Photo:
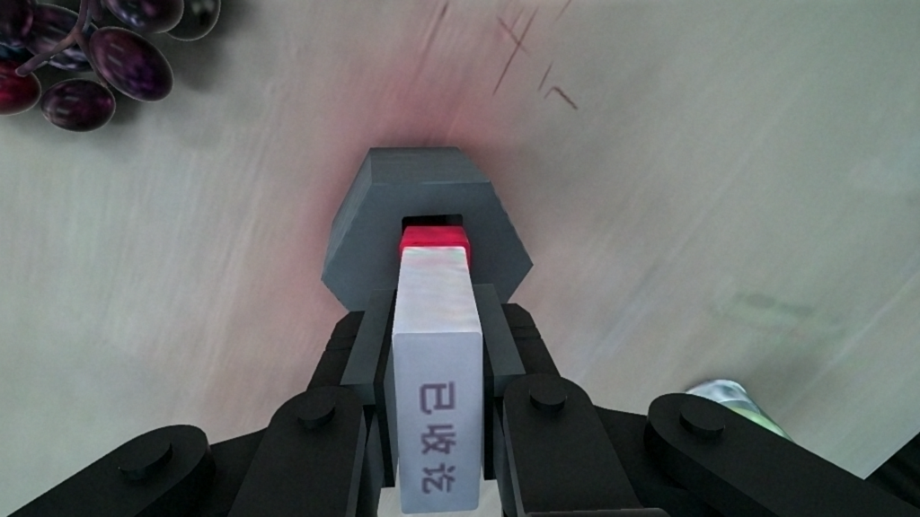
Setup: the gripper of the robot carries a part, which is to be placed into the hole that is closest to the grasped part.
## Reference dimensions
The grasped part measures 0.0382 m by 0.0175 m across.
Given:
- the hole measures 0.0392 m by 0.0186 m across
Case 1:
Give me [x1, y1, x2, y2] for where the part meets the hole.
[240, 47, 710, 517]
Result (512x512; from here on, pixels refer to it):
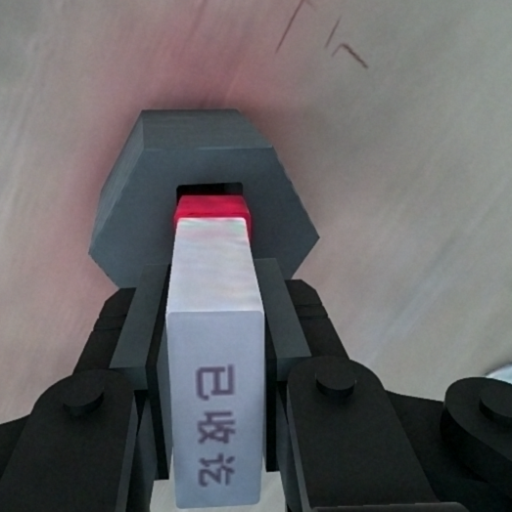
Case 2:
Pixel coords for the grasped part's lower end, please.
[212, 260]
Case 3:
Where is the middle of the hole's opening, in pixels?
[210, 246]
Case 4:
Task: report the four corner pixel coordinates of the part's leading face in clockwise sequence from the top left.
[180, 195], [244, 195], [242, 320], [183, 321]
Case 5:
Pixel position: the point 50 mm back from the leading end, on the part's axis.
[214, 357]
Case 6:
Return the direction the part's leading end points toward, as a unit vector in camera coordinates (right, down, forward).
[-0.07, -0.27, 0.96]
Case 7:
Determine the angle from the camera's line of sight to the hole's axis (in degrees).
29°
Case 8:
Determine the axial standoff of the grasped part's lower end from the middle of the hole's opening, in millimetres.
5 mm
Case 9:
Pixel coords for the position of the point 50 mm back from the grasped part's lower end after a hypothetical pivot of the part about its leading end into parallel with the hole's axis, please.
[252, 394]
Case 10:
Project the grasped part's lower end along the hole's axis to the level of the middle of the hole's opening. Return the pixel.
[210, 252]
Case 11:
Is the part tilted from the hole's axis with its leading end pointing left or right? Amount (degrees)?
right, 5°
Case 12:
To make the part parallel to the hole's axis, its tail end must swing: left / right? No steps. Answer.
right
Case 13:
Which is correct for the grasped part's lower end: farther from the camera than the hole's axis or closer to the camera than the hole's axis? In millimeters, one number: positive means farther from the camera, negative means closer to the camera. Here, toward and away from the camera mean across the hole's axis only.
2
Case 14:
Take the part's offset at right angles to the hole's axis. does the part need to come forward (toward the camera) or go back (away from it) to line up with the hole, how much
forward, 2 mm
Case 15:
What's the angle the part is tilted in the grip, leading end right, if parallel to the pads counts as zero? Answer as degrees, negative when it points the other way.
0
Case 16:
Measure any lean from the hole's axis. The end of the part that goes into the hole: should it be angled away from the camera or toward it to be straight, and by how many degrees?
Toward the camera, 12°
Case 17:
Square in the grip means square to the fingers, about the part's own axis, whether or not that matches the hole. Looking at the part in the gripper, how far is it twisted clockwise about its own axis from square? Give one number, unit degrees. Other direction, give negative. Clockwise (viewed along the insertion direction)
2
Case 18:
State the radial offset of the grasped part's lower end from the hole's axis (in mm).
2 mm
